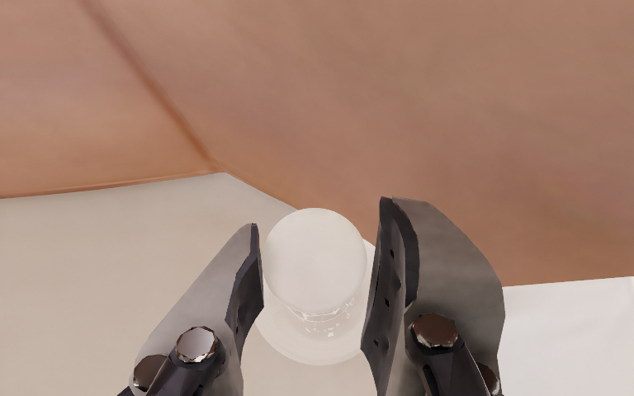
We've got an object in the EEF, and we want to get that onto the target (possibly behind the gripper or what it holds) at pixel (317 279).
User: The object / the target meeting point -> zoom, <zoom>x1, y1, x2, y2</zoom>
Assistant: <zoom>240, 180, 430, 370</zoom>
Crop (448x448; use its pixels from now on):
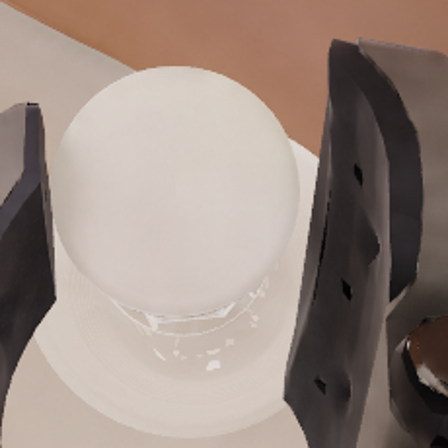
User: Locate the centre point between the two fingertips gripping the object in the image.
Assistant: (175, 128)
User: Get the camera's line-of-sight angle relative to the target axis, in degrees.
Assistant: 4
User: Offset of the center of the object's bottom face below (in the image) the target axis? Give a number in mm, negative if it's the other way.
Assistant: -4.4
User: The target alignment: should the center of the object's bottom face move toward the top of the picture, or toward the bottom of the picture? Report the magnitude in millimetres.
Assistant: 4.4 mm down
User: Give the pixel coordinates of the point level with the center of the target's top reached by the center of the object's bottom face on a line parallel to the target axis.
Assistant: (177, 205)
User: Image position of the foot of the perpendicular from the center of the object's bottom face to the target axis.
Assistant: (182, 231)
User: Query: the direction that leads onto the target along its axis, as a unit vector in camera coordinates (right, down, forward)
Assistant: [0.01, 0.26, 0.97]
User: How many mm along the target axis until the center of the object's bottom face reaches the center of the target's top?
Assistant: Can't tell exactly from nearly end-on: about 0 to 16 mm. A side view would help.
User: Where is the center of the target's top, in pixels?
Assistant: (182, 235)
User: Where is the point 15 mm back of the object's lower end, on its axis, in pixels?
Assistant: (174, 188)
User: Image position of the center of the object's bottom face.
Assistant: (176, 199)
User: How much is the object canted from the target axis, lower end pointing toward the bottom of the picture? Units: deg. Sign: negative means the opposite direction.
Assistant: -1
